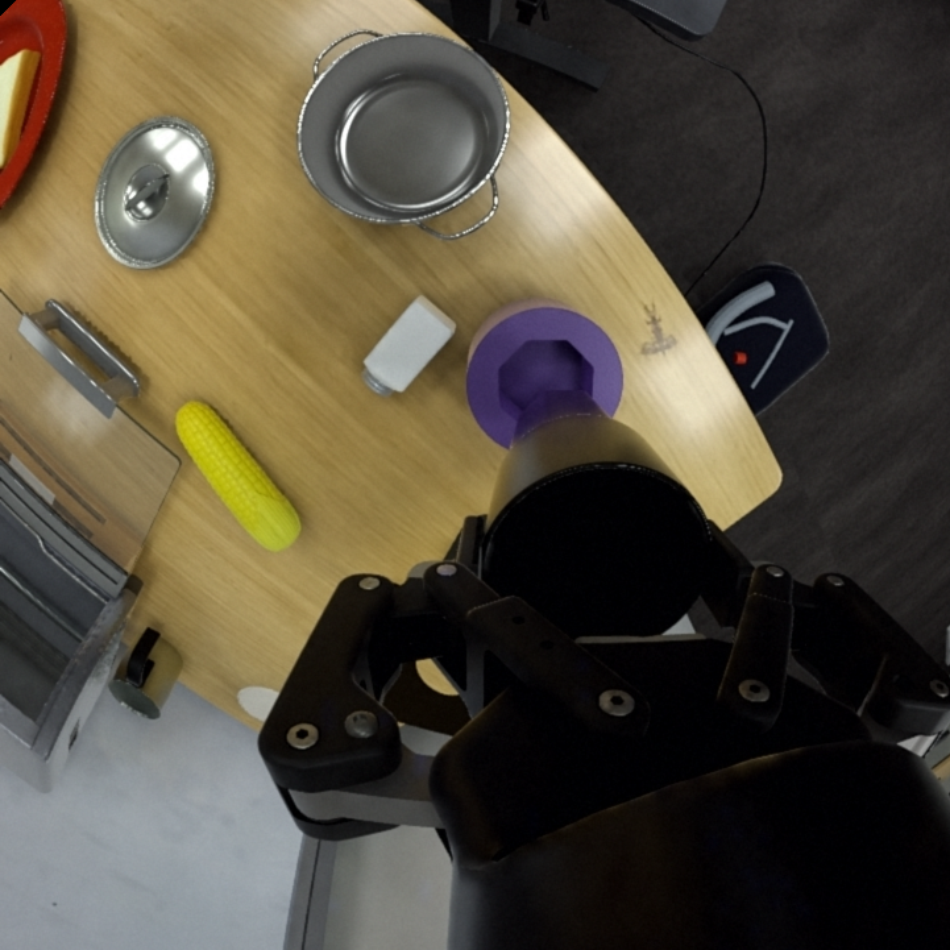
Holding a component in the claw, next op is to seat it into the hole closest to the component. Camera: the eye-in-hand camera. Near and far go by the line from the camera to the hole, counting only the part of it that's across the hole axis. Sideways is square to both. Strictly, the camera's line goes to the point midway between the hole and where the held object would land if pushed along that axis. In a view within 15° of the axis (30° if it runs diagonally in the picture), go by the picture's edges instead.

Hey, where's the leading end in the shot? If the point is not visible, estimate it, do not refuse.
(563, 433)
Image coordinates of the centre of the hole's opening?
(546, 386)
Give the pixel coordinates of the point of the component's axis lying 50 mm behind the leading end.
(573, 470)
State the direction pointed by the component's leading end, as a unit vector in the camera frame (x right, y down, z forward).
[0.02, -0.45, 0.89]
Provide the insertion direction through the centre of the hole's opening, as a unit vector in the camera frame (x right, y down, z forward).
[-0.05, -0.51, 0.86]
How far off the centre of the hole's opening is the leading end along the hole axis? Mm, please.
Unclear at this size: roughly 44 to 75 mm. A closer look would help.
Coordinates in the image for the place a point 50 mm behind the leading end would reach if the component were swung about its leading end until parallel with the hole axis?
(581, 477)
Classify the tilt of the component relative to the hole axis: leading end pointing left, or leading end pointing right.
right
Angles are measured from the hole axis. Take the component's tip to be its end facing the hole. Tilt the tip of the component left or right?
Left
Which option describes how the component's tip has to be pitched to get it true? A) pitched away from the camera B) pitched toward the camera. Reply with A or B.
B
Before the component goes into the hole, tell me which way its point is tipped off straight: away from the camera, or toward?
Away
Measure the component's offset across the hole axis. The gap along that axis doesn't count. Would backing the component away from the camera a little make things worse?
Yes
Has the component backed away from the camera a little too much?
Yes
